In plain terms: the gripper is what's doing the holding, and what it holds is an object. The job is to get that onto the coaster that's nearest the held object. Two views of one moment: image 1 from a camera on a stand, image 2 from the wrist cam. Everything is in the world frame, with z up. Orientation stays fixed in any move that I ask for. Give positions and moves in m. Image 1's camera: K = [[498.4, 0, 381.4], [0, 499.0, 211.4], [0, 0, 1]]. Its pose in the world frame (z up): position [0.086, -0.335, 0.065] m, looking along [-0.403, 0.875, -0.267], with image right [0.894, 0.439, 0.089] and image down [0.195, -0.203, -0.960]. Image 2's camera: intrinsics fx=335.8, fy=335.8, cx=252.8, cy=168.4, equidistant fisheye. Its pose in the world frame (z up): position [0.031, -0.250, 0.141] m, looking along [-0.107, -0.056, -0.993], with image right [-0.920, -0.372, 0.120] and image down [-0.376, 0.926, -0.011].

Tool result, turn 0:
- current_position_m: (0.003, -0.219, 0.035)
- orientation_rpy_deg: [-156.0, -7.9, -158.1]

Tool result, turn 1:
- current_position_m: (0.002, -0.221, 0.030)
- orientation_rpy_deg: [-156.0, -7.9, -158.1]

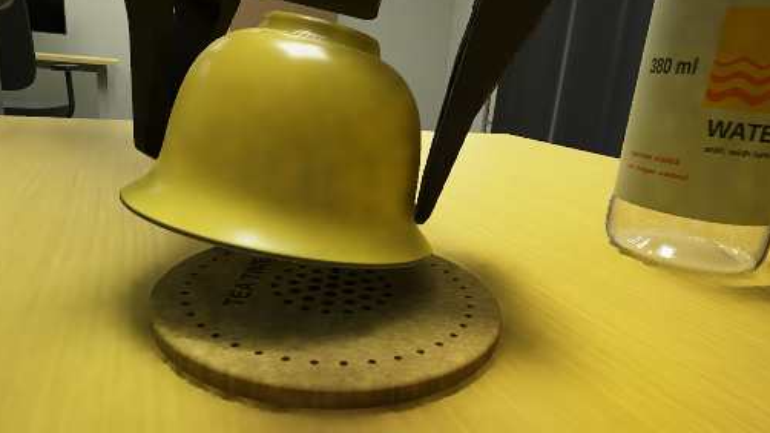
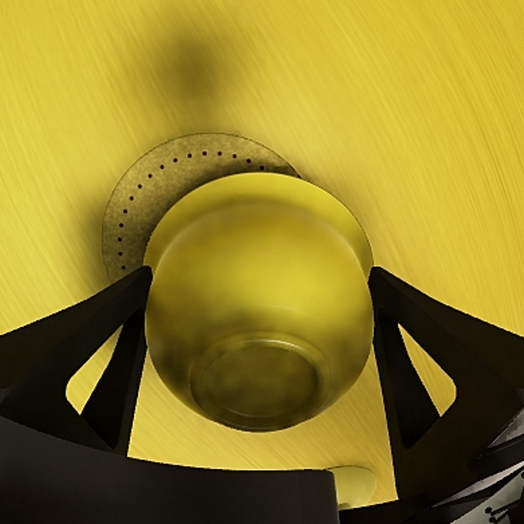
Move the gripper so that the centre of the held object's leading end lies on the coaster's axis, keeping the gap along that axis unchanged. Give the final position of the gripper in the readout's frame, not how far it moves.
(0.023, -0.227, 0.030)
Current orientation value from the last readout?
[-156.0, -7.9, -158.1]
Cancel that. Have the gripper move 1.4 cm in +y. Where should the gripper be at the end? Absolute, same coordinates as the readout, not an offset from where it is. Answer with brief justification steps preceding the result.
Now at (0.002, -0.221, 0.030)
Move by (0.000, 0.014, 0.000)
x: 0.002 + 0.000 = 0.002
y: -0.221 + 0.014 = -0.207
z: 0.030 + 0.000 = 0.030
Final answer: (0.002, -0.207, 0.030)
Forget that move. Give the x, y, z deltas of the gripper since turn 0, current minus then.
(-0.001, -0.002, -0.005)
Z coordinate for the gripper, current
0.030 m
